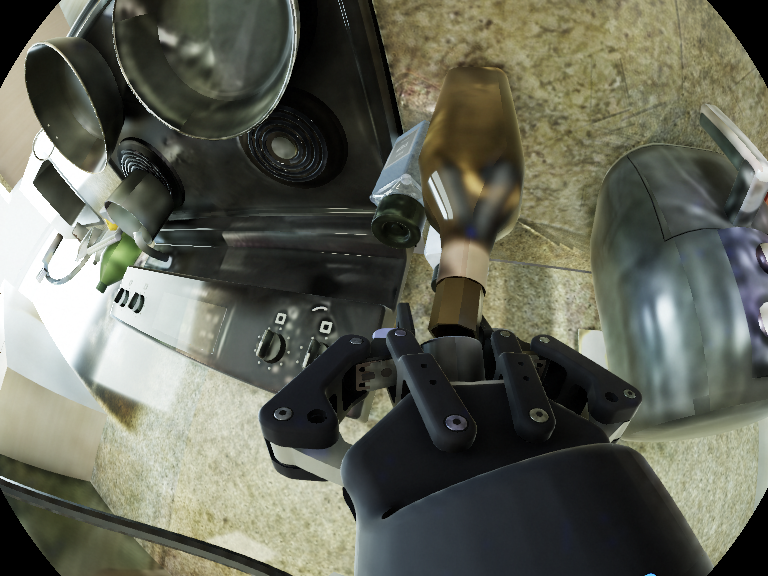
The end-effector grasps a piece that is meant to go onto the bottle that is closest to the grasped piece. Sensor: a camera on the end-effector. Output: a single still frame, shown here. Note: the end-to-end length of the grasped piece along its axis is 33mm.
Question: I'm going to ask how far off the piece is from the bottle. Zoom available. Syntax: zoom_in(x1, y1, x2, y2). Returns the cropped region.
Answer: zoom_in(410, 290, 520, 400)
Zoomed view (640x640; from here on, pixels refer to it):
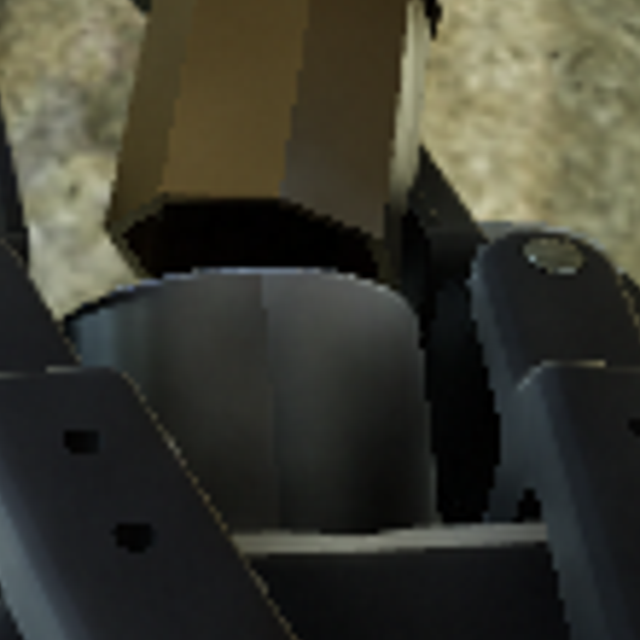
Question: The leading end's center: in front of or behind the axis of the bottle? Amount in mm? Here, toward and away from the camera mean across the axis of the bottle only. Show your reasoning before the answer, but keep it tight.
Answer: Leading end at (226, 331), bottle at (253, 260)
Gap along the axis ≈ 7.8 mm
Pushed straight on, it lands at (242, 244)
Its miss has a component of 14.2 px toward the viewer
Scale that way ≈ 4.82 px/mm
Offset = 14.2 / 4.82 = 2.9 mm
So: 2.9 mm in front
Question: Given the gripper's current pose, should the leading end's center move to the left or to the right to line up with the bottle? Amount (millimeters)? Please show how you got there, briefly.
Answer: Leading end at (226, 331), bottle at (253, 260)
Gap along the axis ≈ 7.8 mm
Pushed straight on, it lands at (242, 244)
Its miss has a component of 13.7 px to the left
Scale that way ≈ 11.96 px/mm
Offset = 13.7 / 11.96 = 1.1 mm
So: 1.1 mm right
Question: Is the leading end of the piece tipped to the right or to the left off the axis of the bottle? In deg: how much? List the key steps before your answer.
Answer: Leading end at (226, 331)
10 mm back along its center line: (234, 450)
If it were straight, that would be at (204, 448)
The difference has a component of 29.8 px to the right
At about 12.69 px/mm, that's 29.8 / 12.69 = 2.3 mm
Its tail end leans asin(2.3 / 10) = 13° that way, so its leading end points to the left
So: 13° left
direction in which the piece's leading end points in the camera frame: [0.02, -0.86, 0.52]
